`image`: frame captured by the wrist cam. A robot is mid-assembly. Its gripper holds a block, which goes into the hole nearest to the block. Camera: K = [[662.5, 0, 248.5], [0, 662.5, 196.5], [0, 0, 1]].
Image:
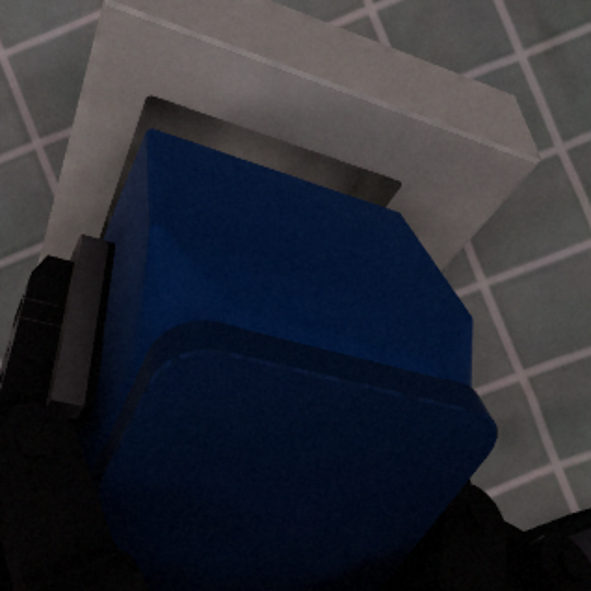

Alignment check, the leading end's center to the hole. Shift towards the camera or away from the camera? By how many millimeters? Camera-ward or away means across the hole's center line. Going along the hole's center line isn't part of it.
Away, 5 mm
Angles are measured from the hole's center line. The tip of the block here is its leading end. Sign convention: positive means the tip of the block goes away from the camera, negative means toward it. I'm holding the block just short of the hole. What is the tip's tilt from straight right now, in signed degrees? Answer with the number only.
14
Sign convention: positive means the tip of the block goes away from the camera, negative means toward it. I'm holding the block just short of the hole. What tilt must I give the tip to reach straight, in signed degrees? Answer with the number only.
-14
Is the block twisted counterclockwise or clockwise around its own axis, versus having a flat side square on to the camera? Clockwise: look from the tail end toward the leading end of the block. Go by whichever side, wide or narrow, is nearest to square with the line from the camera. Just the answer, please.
Clockwise
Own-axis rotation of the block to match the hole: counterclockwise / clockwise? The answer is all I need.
Counterclockwise
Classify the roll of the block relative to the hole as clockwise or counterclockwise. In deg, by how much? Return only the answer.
Clockwise, 4°
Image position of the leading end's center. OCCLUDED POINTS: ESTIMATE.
(228, 284)
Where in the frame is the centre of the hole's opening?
(233, 229)
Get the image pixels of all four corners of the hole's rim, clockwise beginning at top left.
(147, 93), (404, 182), (296, 328), (88, 269)
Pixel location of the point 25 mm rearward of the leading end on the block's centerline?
(243, 357)
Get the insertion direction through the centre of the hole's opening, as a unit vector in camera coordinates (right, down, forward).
[0.06, -0.67, 0.74]
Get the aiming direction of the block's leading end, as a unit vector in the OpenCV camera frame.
[-0.15, -0.48, 0.86]
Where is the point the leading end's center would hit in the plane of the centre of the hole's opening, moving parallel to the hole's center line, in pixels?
(235, 217)
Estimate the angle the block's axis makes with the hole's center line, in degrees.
18°
